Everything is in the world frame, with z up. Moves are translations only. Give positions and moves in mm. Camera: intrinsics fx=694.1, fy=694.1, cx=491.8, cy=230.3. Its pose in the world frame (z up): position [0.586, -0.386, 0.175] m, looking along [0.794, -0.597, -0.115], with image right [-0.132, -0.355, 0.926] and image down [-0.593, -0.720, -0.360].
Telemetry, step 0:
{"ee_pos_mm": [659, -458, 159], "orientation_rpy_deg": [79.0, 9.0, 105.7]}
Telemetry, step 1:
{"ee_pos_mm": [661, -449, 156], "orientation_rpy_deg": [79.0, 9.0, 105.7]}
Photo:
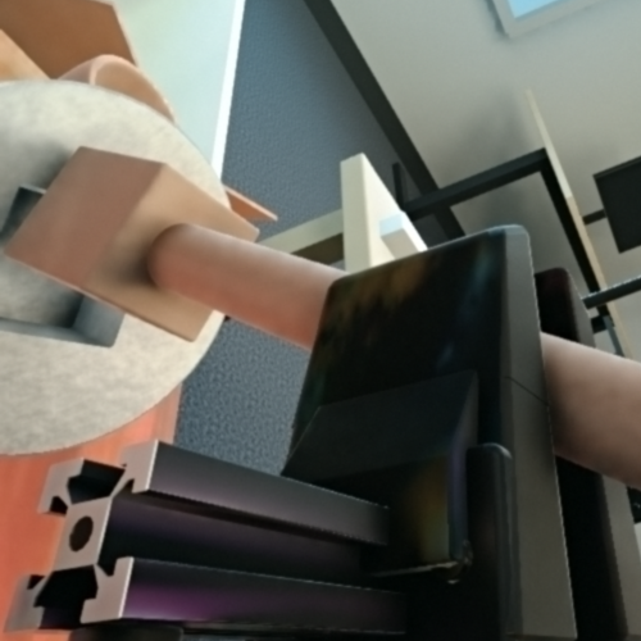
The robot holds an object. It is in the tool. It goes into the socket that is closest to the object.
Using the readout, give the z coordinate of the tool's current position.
156 mm
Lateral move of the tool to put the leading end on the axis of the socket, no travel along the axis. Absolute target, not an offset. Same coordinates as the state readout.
[654, -454, 150]
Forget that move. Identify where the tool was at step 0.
[659, -458, 159]
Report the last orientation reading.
[79.0, 9.0, 105.7]
